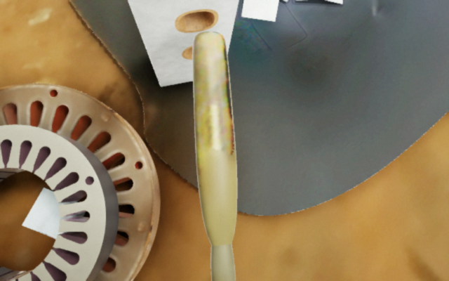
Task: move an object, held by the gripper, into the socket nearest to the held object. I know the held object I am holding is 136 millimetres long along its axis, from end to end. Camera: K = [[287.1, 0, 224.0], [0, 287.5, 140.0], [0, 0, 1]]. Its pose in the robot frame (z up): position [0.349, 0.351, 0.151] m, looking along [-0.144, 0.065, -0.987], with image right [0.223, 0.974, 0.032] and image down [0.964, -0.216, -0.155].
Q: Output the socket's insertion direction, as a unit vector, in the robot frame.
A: [-1.00, 0.00, 0.00]

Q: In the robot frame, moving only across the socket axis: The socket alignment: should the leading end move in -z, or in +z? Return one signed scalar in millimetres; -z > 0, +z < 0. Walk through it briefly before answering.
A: Move right ≈ -3.1 mm, along [0.00, 1.00, 0.08]
Move away from the camera ≈ 4.0 mm, along [0.00, 0.08, -1.00]
z: -3.1 × 0.08 + 4.0 × -1.0 = -4.2 mm
=> 4.2

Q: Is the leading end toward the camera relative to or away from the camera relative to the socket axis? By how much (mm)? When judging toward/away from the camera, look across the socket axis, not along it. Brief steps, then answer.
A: Leading end at x=208, y=35, socket at x=196, y=21
Gap along the axis ≈ 8.9 mm
Pushed straight in, it lands at x=203, y=13
Its miss has a component of 6.1 px toward the camera
Scale that way ≈ 1.54 px/mm
Offset = 6.1 / 1.54 = 4.0 mm
=> Toward, 4.0 mm

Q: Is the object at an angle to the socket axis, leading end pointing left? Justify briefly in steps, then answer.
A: Leading end at x=208, y=35
50 mm back along its center line: x=216, y=174
If it were straight, that would be at x=240, y=171
The difference has a component of 24.1 px left
At about 2.97 px/mm, that's 24.1 / 2.97 = 8.1 mm
Its tail end leans asin(8.1 / 50) = 9° that way, so its leading end points right
=> No

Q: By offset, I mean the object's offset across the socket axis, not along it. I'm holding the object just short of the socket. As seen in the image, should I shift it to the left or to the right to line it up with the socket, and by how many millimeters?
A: To the left, 3.1 mm

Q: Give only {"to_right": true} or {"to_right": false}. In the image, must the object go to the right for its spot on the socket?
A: {"to_right": false}

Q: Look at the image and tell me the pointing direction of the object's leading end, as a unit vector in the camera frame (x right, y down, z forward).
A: [-0.06, -0.99, 0.14]

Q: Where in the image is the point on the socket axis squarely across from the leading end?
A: x=201, y=43
